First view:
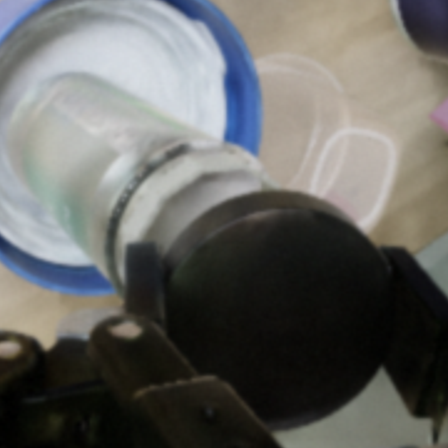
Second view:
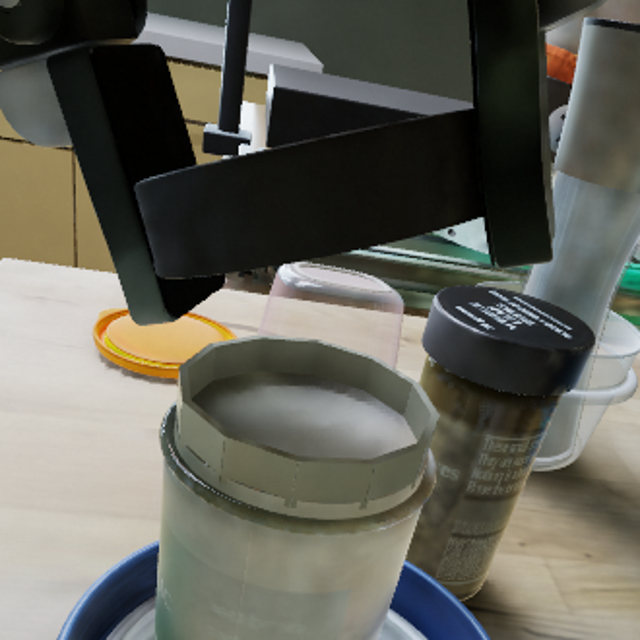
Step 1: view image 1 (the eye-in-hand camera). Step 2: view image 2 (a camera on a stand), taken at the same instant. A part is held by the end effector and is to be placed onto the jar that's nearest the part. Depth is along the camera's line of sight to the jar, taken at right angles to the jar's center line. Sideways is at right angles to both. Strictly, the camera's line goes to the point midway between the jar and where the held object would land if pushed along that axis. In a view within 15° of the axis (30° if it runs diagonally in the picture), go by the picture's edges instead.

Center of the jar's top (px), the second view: (309, 390)
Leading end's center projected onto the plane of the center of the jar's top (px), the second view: (299, 390)
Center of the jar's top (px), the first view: (216, 251)
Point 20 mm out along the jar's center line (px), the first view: (262, 287)
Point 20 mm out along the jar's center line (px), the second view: (332, 273)
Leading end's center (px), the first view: (269, 303)
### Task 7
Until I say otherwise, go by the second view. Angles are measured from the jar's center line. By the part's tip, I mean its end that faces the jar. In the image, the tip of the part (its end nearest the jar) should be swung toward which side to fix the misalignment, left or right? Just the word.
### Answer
left
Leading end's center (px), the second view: (326, 238)
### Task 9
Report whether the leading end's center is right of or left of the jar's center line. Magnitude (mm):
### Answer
Left, 2 mm
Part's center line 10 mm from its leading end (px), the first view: (278, 323)
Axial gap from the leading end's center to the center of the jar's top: 25 mm
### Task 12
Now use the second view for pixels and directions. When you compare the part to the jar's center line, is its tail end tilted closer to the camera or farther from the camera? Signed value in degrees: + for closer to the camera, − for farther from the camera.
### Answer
-10.5
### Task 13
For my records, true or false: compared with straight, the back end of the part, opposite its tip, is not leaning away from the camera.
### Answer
False
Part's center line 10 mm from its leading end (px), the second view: (313, 164)
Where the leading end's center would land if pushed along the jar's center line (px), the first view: (210, 256)
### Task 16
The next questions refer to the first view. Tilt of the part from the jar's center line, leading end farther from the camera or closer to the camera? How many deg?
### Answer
Farther, 20.8 degrees
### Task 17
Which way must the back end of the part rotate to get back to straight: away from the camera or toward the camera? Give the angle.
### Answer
Away from the camera, 20.8°
